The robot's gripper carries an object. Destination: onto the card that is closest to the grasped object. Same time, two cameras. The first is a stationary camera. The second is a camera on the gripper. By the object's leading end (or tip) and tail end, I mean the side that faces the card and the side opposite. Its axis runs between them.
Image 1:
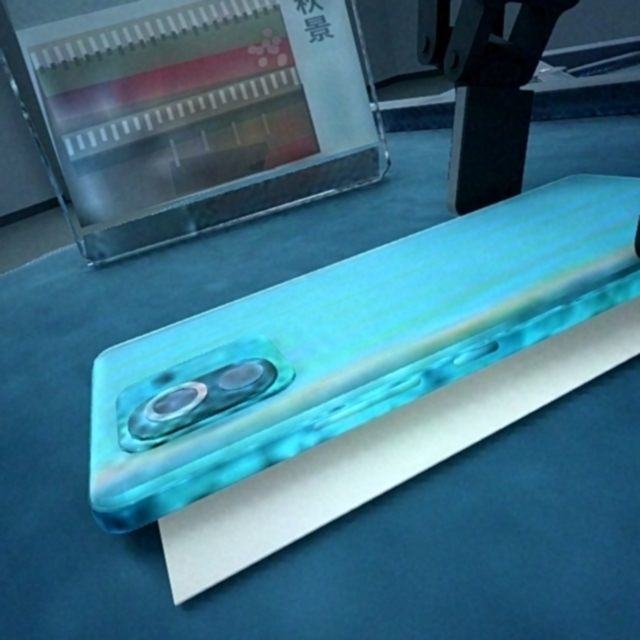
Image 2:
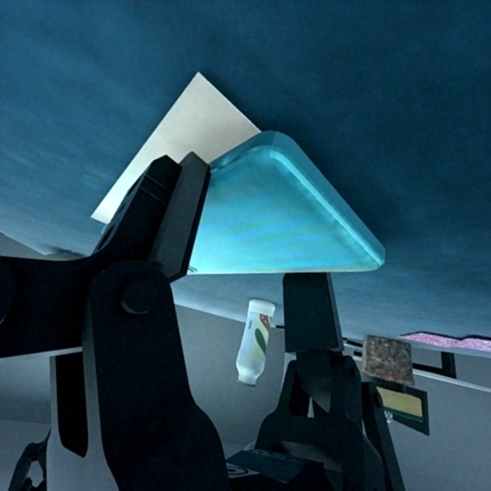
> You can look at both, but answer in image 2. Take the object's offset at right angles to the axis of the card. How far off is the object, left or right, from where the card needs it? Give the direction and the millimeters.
0.7 mm right
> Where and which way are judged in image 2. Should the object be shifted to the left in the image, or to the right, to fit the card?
It should be shifted to the left.
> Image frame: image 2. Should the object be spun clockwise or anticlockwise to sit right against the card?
anticlockwise
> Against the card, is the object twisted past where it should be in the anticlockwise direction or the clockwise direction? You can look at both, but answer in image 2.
clockwise
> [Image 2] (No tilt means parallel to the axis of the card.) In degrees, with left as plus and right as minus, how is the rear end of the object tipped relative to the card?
+4°
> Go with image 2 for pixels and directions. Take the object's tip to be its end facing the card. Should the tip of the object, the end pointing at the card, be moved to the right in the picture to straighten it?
No
